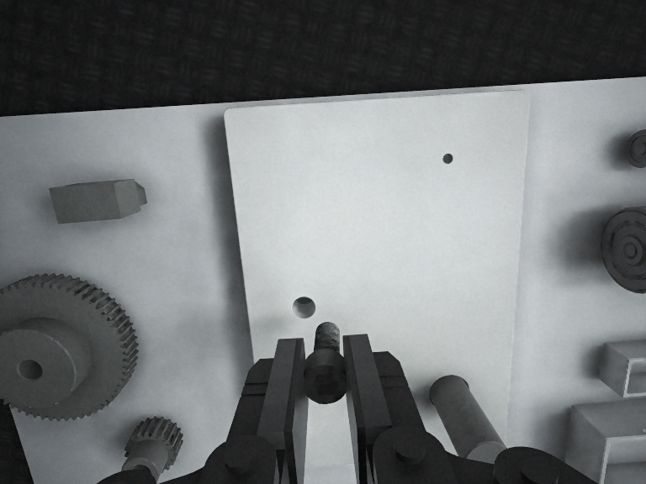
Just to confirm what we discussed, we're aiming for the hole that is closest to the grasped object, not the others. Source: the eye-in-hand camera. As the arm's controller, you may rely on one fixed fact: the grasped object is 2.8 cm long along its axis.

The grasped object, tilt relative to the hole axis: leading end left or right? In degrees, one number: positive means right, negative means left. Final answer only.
4
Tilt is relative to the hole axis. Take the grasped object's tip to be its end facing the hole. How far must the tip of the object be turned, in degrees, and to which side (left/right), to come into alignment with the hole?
4 degrees, left
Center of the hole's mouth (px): [303, 307]
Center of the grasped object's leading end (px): [327, 332]
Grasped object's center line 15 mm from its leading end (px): [326, 357]
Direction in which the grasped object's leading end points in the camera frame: [0.04, -0.27, 0.96]
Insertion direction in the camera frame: [-0.03, -0.25, 0.97]
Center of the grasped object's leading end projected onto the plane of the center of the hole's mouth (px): [325, 306]
